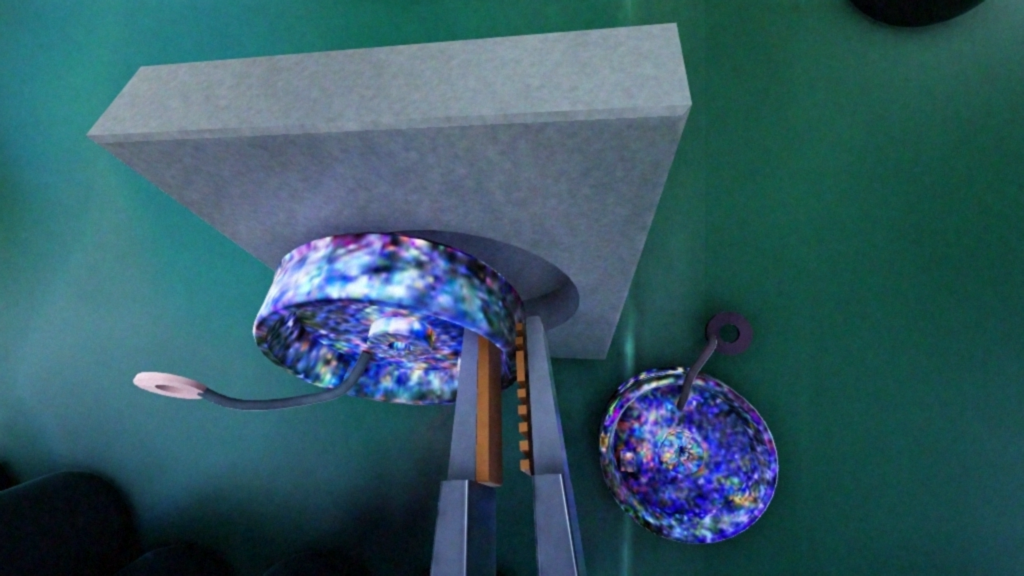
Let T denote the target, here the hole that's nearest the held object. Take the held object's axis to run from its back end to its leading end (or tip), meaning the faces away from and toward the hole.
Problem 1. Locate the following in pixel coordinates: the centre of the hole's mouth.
(459, 299)

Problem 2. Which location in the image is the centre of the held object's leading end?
(408, 307)

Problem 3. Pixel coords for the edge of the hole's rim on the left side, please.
(334, 277)

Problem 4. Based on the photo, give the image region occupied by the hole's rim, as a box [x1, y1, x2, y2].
[333, 230, 579, 338]

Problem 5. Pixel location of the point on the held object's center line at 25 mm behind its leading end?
(392, 382)

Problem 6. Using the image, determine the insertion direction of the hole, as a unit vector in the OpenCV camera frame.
[0.08, -0.89, 0.44]

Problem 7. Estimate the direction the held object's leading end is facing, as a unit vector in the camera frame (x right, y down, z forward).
[0.03, -0.82, 0.57]

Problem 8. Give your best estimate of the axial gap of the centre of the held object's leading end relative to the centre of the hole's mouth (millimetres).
6 mm

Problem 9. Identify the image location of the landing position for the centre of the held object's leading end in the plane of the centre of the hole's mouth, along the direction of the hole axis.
(412, 289)

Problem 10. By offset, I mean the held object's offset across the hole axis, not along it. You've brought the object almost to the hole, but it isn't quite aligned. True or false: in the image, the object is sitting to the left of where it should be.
True

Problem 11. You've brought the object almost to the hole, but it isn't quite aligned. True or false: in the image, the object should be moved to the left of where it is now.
False

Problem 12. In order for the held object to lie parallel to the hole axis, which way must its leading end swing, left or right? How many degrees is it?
right, 0.7°

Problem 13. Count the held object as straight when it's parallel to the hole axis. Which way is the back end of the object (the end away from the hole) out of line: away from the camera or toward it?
Toward it

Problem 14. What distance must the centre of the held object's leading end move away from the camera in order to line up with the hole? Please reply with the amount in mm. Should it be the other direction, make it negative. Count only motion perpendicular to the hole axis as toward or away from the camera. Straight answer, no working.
1
